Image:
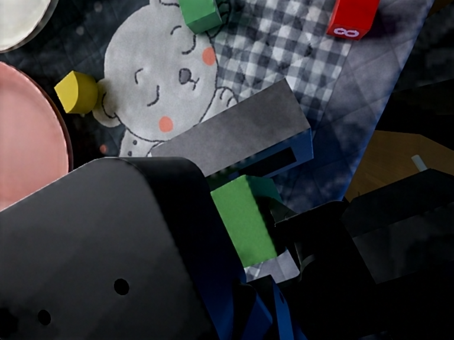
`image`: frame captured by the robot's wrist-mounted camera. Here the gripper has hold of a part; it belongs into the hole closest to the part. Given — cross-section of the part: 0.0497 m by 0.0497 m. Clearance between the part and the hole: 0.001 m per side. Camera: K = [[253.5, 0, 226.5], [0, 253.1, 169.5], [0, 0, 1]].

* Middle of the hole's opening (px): [263, 168]
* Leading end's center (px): [230, 191]
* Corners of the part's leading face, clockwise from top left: [183, 206], [243, 174], [272, 178], [221, 203]
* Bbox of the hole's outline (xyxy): [224, 146, 296, 184]
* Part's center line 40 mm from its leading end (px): [251, 245]
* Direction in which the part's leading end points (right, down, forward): [-0.35, -0.89, 0.28]
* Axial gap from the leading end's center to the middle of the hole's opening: 11.3 mm
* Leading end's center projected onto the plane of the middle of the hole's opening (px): [225, 177]
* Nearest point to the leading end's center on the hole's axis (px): [269, 181]
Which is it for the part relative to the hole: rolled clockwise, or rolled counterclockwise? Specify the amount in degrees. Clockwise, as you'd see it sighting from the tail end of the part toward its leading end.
Counterclockwise, 11°
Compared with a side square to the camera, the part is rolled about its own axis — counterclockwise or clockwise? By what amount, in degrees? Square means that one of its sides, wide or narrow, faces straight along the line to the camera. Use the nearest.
Counterclockwise, 27°
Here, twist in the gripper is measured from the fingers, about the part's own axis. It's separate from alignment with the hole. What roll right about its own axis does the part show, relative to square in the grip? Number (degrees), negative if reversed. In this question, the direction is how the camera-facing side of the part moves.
-12
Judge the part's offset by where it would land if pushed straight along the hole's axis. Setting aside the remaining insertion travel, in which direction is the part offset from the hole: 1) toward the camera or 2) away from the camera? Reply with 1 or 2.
1
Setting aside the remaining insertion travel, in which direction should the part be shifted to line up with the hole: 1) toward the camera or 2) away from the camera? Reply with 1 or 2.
2
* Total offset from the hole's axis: 35.2 mm
